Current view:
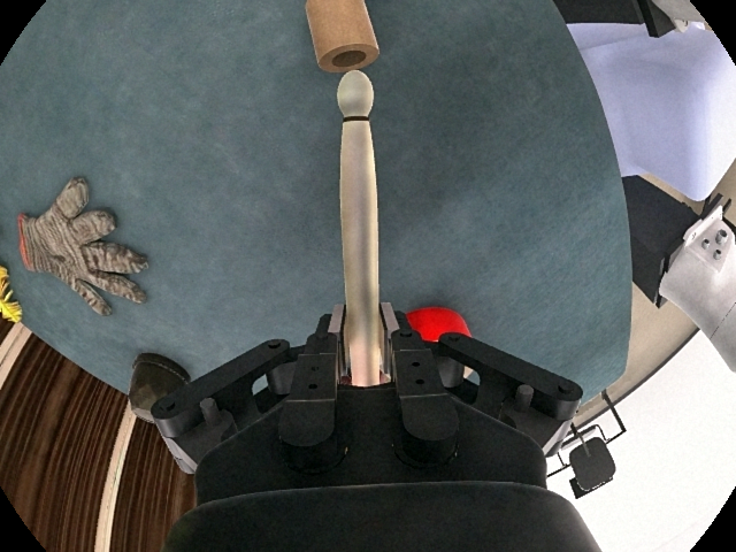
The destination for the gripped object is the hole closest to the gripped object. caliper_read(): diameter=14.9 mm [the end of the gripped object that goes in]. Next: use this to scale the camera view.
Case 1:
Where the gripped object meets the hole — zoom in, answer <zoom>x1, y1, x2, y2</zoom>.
<zoom>240, 0, 490, 250</zoom>
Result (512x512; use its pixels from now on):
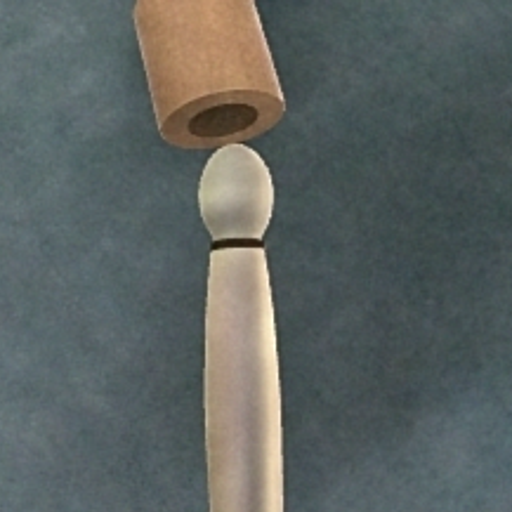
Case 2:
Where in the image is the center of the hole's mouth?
(222, 121)
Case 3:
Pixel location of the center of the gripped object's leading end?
(234, 145)
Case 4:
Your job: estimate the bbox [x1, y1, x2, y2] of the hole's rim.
[186, 103, 258, 137]
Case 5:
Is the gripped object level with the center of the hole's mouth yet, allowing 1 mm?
No
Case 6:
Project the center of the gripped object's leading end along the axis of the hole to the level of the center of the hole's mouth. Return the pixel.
(222, 98)
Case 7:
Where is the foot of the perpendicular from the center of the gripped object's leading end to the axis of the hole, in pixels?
(234, 165)
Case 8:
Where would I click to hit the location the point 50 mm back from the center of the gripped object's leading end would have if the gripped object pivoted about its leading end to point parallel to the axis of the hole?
(288, 370)
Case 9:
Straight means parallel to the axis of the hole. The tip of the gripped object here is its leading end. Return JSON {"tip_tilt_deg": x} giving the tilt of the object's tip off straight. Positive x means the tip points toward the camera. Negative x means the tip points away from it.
{"tip_tilt_deg": 8.6}
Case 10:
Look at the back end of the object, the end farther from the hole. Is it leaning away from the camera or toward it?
Away
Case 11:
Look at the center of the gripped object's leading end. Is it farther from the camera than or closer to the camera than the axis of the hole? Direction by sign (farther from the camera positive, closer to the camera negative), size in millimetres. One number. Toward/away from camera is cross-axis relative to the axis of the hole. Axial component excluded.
-10.9
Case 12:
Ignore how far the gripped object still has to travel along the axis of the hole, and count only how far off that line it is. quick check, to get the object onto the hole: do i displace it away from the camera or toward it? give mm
away from the camera, 10.9 mm
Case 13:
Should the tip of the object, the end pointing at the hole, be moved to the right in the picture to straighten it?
No
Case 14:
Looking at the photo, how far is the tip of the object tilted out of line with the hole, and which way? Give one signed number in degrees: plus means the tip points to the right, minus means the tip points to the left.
11.2°
